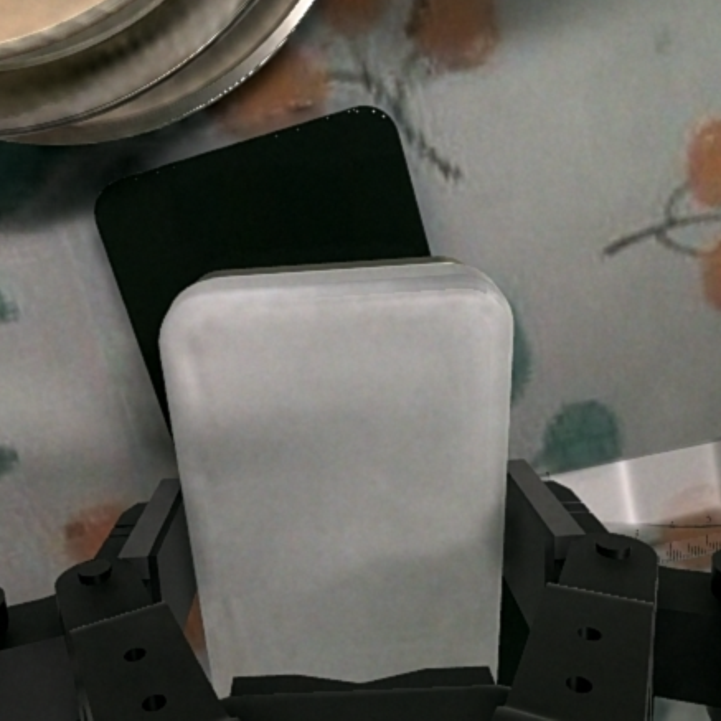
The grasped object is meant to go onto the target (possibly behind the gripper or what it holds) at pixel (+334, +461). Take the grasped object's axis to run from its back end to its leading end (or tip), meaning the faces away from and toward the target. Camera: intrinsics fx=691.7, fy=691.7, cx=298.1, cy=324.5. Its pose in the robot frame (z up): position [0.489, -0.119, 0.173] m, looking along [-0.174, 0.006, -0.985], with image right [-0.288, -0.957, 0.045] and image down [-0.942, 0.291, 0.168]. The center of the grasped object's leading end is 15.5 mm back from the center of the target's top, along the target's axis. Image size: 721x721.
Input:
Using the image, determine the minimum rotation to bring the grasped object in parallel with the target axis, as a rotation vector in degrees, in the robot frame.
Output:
[6, 11, 0]

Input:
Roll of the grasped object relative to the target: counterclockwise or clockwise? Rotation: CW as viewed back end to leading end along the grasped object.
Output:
clockwise

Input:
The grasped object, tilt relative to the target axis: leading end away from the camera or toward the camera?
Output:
toward

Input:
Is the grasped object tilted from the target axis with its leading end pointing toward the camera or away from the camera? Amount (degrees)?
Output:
toward, 11 degrees

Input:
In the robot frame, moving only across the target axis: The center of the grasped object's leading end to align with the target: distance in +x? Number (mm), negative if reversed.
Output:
-1

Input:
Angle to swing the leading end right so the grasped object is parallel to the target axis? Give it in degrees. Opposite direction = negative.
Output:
-6

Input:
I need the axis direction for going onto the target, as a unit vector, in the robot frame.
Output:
[0.00, 0.00, -1.00]

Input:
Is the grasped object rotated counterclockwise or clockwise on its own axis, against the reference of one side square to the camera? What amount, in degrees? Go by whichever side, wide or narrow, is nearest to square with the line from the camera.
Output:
clockwise, 1 degree

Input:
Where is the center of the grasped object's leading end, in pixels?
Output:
[341, 483]

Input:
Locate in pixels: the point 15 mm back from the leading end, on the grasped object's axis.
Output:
[345, 525]

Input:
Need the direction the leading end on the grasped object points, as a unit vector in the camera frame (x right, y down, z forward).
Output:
[0.01, -0.37, 0.93]

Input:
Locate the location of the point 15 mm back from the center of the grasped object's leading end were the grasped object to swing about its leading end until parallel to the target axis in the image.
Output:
[349, 511]

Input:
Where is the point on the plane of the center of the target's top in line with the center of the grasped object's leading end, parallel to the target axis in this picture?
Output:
[334, 458]
